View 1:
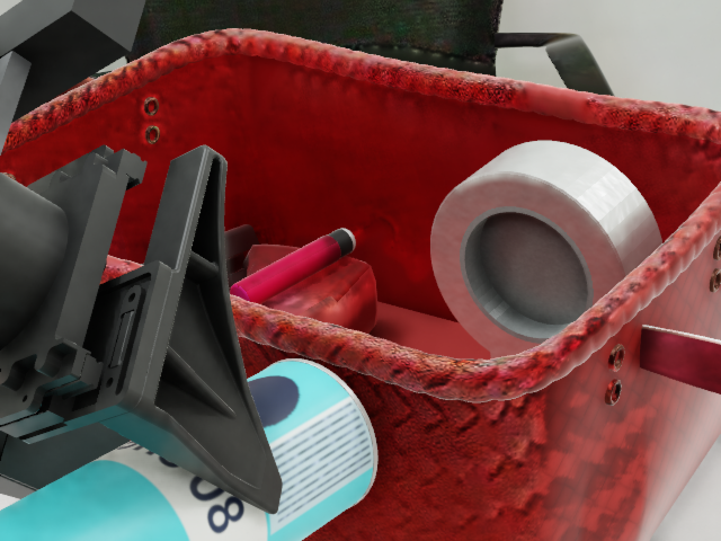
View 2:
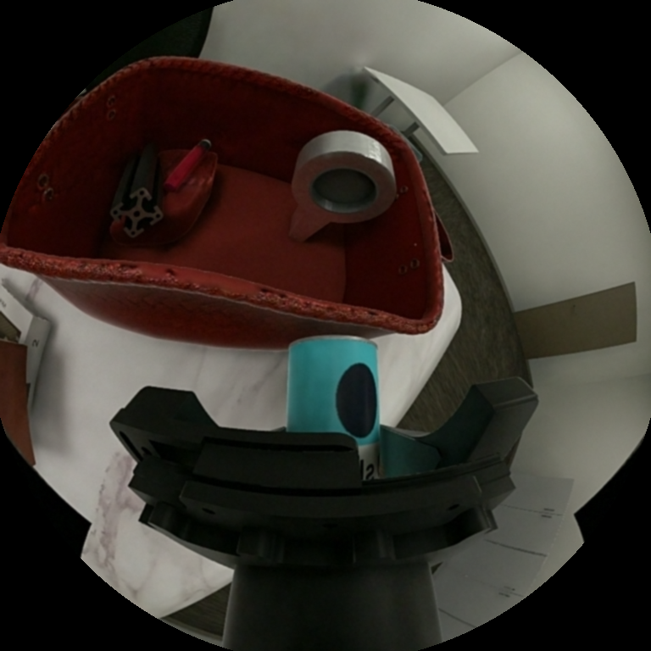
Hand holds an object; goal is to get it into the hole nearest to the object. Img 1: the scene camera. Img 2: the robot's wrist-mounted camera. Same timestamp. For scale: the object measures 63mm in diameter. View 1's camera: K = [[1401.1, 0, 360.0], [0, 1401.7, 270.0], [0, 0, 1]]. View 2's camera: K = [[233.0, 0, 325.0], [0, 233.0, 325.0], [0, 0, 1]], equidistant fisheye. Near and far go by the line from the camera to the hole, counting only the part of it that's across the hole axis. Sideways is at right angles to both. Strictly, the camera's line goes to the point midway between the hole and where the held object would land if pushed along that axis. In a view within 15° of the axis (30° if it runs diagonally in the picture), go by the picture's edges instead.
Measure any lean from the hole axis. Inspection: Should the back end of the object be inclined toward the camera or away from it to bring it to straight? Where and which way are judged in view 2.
The back end should be inclined 8° away from the camera.

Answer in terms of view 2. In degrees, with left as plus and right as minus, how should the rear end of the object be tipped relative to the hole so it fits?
+3°

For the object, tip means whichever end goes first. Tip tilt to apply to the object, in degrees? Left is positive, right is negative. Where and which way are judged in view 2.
-3°

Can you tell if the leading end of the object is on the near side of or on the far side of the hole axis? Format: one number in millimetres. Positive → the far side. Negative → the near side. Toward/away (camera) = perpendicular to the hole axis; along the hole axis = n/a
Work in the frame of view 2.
-7.3

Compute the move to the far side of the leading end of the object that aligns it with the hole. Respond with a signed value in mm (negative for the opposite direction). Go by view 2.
+7.3
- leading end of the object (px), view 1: [312, 434]
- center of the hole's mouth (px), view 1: [524, 276]
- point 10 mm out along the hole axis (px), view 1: [513, 285]
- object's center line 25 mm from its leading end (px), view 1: [271, 459]
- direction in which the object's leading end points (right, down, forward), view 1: [0.60, -0.29, 0.75]
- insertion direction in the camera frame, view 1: [0.58, -0.43, 0.70]
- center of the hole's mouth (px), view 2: [343, 192]
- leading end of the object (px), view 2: [333, 348]
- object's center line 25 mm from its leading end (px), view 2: [333, 383]
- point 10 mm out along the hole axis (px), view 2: [343, 199]
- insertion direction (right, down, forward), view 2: [0.06, -0.97, 0.22]
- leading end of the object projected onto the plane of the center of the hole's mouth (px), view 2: [340, 187]
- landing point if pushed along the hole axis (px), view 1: [511, 264]
